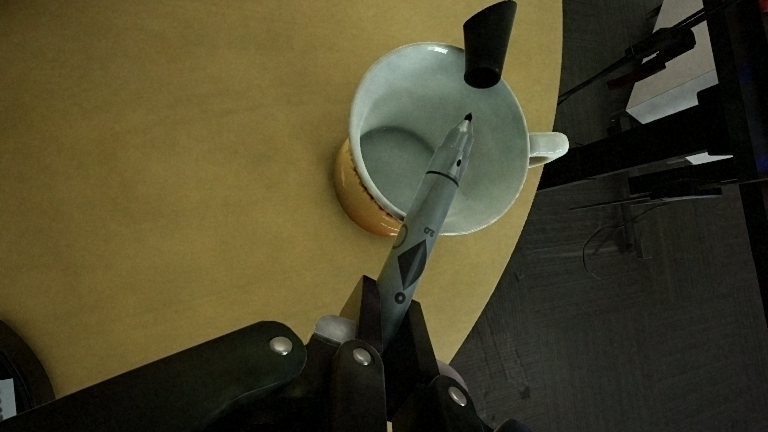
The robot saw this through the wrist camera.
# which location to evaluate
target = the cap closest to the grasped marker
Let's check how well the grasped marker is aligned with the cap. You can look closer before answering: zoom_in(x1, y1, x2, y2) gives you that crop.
zoom_in(420, 50, 550, 180)
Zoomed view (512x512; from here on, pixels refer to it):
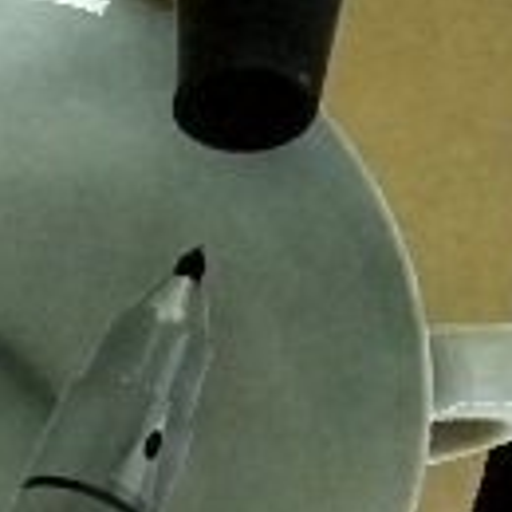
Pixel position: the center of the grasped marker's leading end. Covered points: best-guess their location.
[201, 243]
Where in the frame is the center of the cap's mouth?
[243, 109]
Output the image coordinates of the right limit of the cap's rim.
[307, 115]
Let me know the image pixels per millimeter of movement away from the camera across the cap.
6.0
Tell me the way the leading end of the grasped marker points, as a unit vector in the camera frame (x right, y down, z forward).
[0.42, -0.88, 0.22]
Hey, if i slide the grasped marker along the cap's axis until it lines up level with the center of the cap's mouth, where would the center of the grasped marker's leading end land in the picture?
[228, 117]
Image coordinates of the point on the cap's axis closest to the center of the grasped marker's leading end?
[215, 237]
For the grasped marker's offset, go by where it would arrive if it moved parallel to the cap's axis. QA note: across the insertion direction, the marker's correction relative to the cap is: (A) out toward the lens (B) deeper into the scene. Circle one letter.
A
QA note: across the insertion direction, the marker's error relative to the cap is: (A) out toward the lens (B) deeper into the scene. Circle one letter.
B
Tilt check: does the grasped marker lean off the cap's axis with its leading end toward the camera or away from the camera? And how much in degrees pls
7° away
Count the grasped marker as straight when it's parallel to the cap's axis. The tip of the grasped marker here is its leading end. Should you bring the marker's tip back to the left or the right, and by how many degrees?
The left, 9°
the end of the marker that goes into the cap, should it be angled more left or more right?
left
